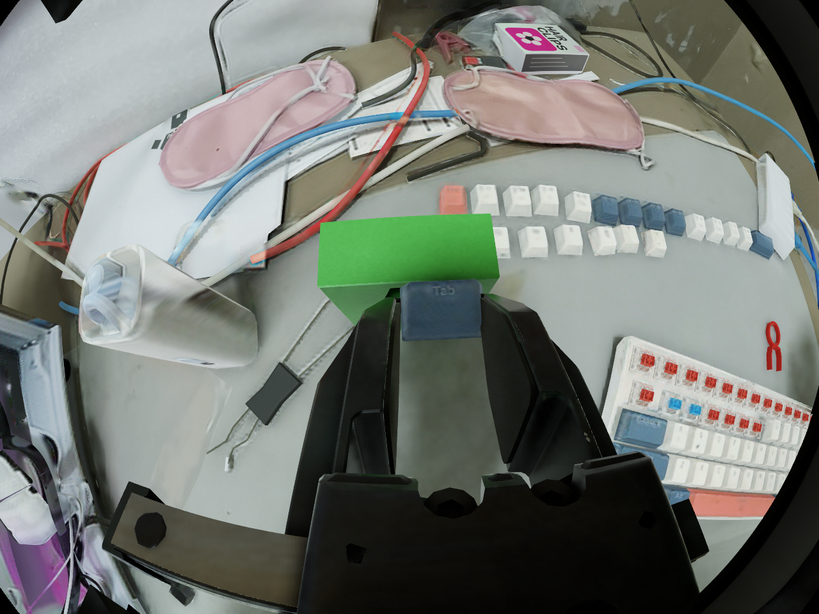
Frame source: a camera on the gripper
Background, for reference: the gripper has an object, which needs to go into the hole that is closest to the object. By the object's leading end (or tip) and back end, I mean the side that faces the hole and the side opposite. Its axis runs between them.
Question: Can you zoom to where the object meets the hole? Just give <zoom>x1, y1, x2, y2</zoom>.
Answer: <zoom>340, 170, 570, 400</zoom>
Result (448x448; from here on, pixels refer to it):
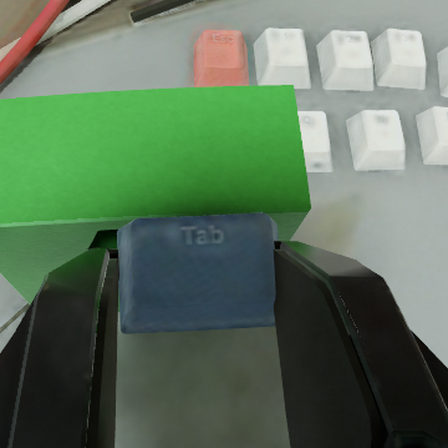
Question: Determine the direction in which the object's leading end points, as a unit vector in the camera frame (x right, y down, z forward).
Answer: [-0.04, -0.98, 0.19]
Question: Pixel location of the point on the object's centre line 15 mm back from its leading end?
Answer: [204, 308]
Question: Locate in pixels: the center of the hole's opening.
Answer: [167, 236]
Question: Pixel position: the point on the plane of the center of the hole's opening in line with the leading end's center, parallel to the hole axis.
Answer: [198, 211]
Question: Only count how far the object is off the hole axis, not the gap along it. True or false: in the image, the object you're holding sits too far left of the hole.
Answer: False
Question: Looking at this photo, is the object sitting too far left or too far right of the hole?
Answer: It's sitting too far right.
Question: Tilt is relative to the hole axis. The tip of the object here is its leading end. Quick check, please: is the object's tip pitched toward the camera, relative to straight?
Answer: Yes
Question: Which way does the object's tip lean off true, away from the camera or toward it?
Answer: Toward
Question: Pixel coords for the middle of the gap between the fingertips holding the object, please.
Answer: [201, 256]
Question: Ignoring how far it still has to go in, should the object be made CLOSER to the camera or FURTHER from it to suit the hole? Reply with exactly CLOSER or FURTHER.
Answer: FURTHER
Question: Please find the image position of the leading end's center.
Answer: [199, 217]
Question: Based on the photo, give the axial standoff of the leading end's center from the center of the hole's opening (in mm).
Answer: 1.1 mm
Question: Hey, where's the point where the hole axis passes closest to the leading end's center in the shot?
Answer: [167, 242]
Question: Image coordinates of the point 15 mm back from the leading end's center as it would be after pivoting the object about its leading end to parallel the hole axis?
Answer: [205, 307]
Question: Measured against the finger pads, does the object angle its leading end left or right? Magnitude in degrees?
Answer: left, 2°
